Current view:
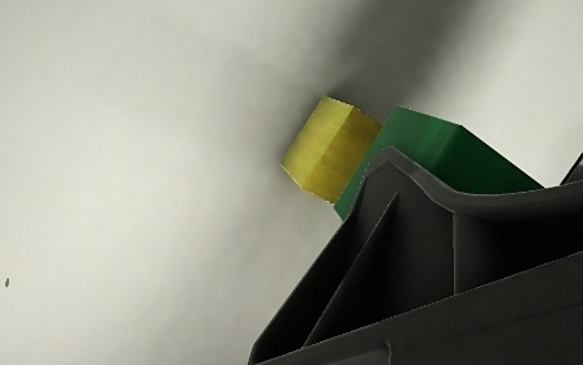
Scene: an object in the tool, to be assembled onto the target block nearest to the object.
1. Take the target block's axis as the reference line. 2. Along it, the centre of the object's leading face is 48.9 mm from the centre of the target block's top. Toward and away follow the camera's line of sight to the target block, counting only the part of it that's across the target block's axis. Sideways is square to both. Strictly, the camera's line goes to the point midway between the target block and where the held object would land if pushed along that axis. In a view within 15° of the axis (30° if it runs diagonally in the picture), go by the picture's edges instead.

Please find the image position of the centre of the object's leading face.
(409, 181)
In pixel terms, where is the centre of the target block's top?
(365, 168)
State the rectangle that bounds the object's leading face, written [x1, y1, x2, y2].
[331, 103, 475, 249]
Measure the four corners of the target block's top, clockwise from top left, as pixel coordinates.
(353, 105), (420, 150), (375, 224), (300, 189)
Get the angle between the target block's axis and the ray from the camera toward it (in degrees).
29
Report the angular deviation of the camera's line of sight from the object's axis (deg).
31
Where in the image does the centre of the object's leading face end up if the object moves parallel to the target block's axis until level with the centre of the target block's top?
(364, 155)
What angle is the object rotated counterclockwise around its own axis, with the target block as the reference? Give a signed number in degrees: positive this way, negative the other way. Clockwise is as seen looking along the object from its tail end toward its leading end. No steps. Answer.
1
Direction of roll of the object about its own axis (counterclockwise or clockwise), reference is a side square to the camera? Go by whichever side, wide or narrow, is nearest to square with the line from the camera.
Counterclockwise
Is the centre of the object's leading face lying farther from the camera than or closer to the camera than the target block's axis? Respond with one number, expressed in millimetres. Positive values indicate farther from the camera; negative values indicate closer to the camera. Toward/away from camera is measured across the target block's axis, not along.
-4.6
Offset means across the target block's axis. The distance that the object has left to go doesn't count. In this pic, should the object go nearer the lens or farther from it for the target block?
Farther
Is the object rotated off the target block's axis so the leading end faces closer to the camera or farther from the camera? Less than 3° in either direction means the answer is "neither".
Farther
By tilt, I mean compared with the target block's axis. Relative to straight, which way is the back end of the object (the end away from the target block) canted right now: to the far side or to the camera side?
Camera side
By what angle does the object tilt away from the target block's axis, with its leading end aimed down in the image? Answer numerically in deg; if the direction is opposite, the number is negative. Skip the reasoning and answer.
-3
